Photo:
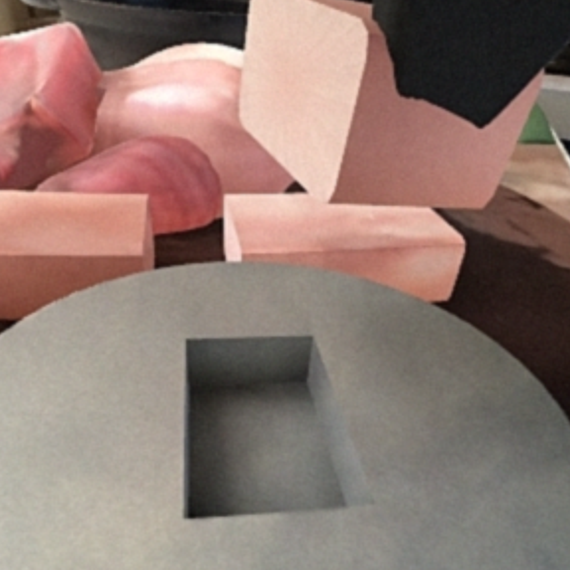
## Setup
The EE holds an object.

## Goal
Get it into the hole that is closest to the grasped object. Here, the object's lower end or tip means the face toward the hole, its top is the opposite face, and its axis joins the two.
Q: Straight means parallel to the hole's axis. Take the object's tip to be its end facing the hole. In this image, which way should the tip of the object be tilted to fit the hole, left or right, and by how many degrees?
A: Right, 6 degrees
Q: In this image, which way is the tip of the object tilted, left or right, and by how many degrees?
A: Left, 6 degrees
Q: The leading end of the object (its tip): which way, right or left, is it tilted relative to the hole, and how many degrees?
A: Left, 6°
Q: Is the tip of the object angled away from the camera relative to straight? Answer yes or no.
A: no
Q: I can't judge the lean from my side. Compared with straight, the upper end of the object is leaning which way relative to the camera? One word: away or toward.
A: away
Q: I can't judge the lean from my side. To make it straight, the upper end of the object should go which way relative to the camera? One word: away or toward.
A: toward
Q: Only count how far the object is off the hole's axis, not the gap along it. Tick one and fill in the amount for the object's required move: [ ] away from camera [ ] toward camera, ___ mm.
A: Toward camera, 26 mm
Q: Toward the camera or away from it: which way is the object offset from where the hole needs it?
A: Away
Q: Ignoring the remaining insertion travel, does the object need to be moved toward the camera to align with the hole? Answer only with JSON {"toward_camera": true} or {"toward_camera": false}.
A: {"toward_camera": true}
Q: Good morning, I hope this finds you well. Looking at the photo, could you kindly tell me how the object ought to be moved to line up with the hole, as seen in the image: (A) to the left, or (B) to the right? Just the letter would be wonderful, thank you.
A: A
